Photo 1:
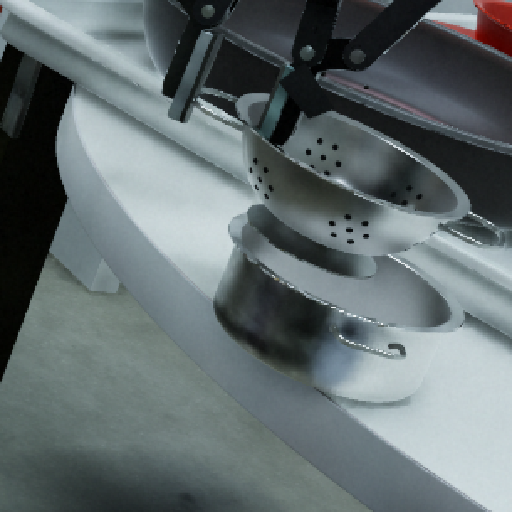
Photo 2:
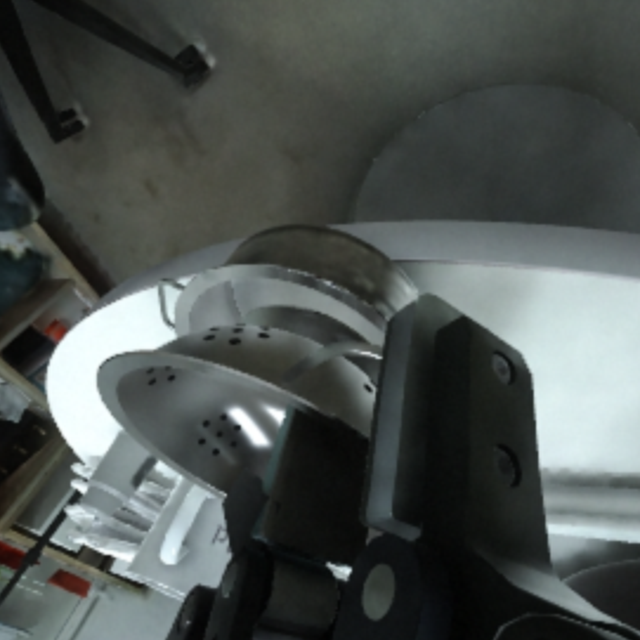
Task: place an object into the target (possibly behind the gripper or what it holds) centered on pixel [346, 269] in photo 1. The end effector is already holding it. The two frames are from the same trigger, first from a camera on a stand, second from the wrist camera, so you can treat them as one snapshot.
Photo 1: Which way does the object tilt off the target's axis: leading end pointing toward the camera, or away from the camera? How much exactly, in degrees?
0 deg
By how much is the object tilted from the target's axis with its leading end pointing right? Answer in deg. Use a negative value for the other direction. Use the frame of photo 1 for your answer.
-3
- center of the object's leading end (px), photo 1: (311, 242)
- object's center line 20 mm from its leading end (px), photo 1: (332, 198)
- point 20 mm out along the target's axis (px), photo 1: (365, 224)
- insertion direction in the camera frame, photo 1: [-0.34, 0.89, 0.31]
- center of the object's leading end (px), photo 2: (311, 367)
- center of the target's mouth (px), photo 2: (294, 376)
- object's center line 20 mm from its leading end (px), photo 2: (288, 415)
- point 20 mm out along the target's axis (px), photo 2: (273, 418)
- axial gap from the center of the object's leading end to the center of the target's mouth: 4.8 mm
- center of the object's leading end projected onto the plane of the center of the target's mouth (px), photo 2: (316, 357)
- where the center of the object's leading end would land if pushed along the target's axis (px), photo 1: (306, 252)
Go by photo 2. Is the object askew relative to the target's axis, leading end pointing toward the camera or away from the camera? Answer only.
toward
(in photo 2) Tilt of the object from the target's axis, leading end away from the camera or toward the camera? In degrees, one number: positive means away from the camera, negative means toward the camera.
-3
